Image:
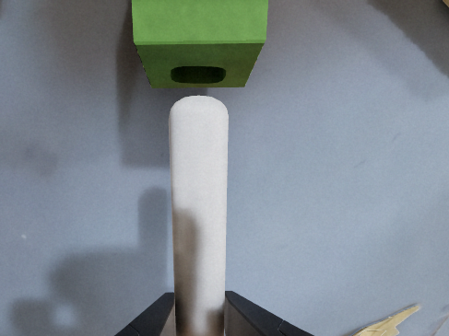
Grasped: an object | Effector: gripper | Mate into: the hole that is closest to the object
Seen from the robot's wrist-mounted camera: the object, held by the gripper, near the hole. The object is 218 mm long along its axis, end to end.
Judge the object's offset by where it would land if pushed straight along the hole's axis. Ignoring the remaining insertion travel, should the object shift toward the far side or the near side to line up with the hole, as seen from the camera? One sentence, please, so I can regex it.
It should shift toward the far side.
